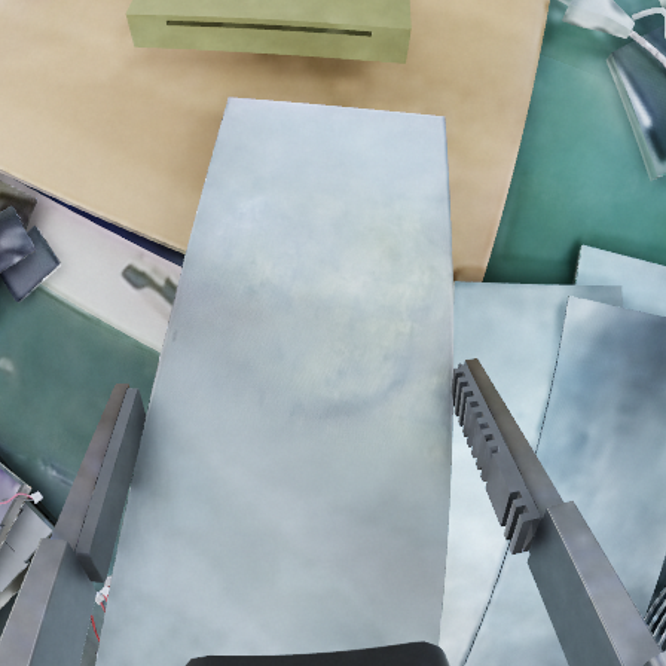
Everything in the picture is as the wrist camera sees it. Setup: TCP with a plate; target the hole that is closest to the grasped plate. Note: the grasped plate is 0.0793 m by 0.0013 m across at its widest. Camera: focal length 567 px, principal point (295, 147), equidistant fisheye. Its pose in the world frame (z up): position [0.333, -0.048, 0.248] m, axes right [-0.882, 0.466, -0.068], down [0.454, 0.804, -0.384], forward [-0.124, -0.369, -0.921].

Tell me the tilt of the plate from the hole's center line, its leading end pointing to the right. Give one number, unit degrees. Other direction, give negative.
0

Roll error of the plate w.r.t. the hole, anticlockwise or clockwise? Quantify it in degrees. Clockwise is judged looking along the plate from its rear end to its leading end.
Clockwise, 1°

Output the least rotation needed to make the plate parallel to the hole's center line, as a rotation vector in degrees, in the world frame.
[0, 0, 0]

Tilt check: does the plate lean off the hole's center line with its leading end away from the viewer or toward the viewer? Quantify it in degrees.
0°

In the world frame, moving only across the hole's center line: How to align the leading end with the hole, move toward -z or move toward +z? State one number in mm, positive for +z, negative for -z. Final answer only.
13.1

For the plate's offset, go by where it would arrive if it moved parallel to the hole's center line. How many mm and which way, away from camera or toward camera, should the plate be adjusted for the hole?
9.2 mm toward the camera.

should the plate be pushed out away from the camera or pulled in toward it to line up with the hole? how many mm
pulled in toward the camera, 9.2 mm

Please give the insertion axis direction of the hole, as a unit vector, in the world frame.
[-0.53, -0.79, -0.30]

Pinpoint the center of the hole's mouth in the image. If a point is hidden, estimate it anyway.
(266, 27)

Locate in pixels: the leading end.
(336, 107)

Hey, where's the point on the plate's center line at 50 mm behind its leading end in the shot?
(323, 224)

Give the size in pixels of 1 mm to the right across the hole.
2.6

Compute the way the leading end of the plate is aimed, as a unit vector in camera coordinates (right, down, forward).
[0.12, -0.76, 0.64]

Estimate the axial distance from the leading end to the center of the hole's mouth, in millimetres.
27.3 mm

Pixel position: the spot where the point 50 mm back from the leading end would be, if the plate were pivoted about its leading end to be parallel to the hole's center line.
(324, 225)

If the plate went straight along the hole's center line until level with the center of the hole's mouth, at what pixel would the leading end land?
(341, 57)
